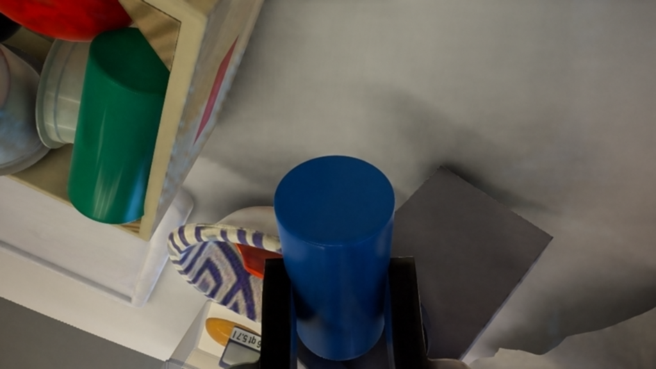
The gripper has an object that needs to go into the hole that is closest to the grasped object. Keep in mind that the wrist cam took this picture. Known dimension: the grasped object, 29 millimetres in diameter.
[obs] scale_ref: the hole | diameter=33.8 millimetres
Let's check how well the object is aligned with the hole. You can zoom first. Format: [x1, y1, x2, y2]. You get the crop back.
[100, 19, 450, 369]
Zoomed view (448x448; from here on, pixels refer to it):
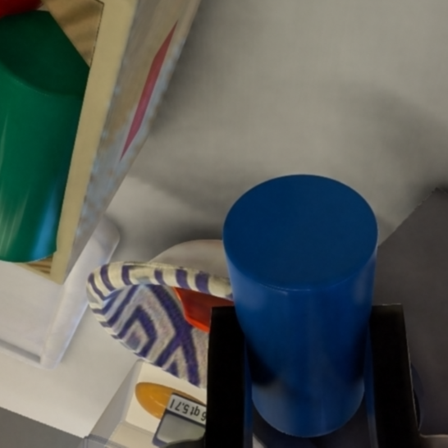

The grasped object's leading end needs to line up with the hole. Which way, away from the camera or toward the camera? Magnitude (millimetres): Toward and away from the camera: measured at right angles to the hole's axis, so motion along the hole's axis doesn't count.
toward, 1.7 mm

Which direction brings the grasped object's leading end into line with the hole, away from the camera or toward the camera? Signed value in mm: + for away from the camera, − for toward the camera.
-1.7

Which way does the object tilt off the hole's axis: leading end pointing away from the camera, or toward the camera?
toward

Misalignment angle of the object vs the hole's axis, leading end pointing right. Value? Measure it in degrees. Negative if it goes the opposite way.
-1

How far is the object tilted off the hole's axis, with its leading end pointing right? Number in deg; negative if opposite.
-1

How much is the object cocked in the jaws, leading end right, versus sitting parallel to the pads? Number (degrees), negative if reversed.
1

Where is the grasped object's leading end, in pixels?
(307, 382)

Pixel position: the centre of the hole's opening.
(359, 396)

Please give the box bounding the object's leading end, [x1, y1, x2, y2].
[250, 334, 364, 438]

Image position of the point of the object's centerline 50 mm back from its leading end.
(301, 259)

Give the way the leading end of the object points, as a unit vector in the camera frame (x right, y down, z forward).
[0.04, 0.69, 0.73]

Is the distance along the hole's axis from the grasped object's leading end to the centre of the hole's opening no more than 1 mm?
no

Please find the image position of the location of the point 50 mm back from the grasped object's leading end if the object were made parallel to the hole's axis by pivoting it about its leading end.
(296, 293)

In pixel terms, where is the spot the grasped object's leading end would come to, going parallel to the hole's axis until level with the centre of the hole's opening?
(308, 390)
